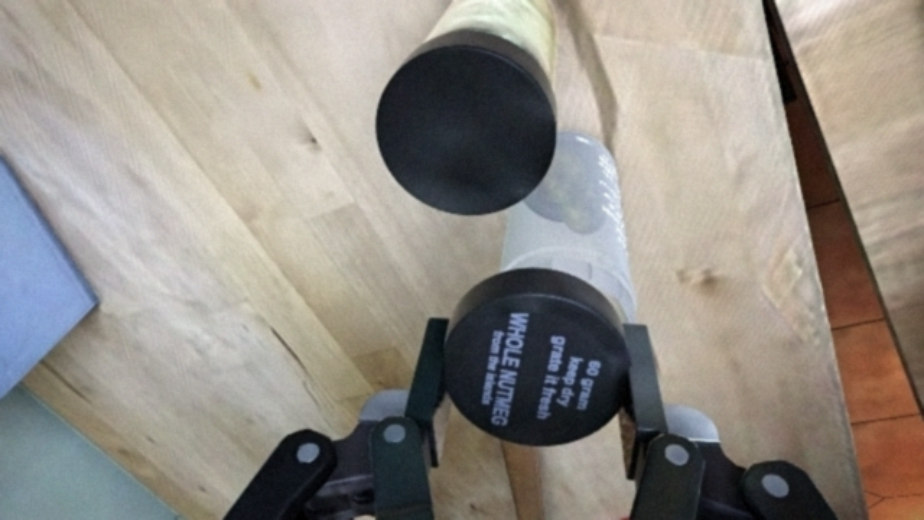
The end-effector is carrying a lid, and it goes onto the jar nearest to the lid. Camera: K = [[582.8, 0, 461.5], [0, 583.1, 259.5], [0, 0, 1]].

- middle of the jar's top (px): [562, 330]
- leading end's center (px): [534, 346]
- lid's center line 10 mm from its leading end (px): [534, 368]
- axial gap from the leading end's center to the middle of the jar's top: 18.8 mm
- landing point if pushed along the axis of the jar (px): [538, 303]
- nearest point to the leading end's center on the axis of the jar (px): [560, 374]
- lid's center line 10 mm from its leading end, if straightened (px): [532, 372]

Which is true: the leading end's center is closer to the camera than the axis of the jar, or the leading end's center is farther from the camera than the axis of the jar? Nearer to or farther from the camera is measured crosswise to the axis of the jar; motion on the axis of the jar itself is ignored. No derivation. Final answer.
closer

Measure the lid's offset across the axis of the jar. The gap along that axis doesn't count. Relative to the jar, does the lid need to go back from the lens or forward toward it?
Back from the lens, 10.3 mm.

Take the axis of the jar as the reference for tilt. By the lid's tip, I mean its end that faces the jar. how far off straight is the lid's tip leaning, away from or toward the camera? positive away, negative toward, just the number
+9°
